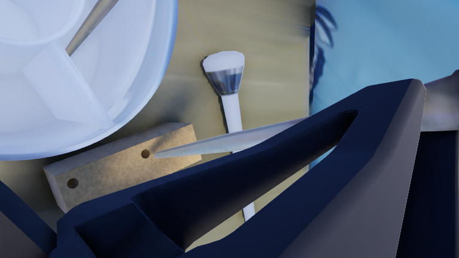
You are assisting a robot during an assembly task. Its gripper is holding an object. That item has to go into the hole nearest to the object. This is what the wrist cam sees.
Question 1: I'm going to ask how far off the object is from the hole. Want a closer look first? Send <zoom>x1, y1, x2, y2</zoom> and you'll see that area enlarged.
<zoom>90, 110, 190, 210</zoom>
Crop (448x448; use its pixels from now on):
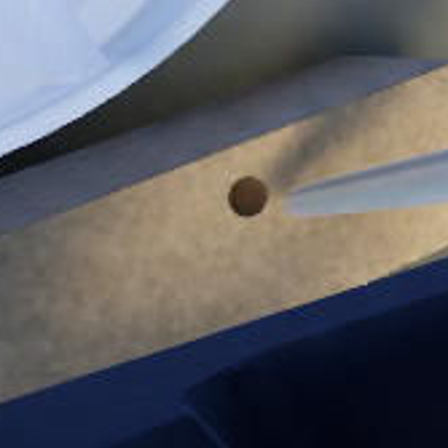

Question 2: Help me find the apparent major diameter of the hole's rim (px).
42 px

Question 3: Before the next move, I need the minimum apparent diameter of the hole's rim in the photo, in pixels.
39 px

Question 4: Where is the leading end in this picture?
[293, 203]

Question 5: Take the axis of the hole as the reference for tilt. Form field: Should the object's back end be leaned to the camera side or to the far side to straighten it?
The back end should be leaned 3.7° to the far side.

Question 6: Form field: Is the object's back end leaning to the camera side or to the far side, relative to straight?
The back end leans 3.7° to the camera side.

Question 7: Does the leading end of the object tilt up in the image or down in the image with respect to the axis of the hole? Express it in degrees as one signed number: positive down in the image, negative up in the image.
9.0

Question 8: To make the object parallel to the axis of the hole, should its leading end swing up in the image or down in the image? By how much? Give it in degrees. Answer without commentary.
Up, 9.0 deg

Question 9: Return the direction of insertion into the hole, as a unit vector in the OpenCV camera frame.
[-0.61, -0.03, 0.80]

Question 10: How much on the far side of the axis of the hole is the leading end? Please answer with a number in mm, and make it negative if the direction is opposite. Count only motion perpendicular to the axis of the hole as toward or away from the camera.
-2.5

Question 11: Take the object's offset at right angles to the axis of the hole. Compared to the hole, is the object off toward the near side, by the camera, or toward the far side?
Toward the near side, 2.5 mm.

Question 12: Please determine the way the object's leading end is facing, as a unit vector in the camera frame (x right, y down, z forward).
[-0.58, 0.13, 0.80]

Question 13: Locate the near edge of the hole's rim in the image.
[228, 192]

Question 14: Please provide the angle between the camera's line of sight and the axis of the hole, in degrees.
24.0 deg

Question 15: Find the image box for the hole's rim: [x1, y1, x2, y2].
[228, 176, 267, 217]

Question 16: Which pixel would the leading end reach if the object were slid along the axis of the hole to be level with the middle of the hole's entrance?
[232, 189]

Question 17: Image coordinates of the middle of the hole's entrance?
[248, 196]
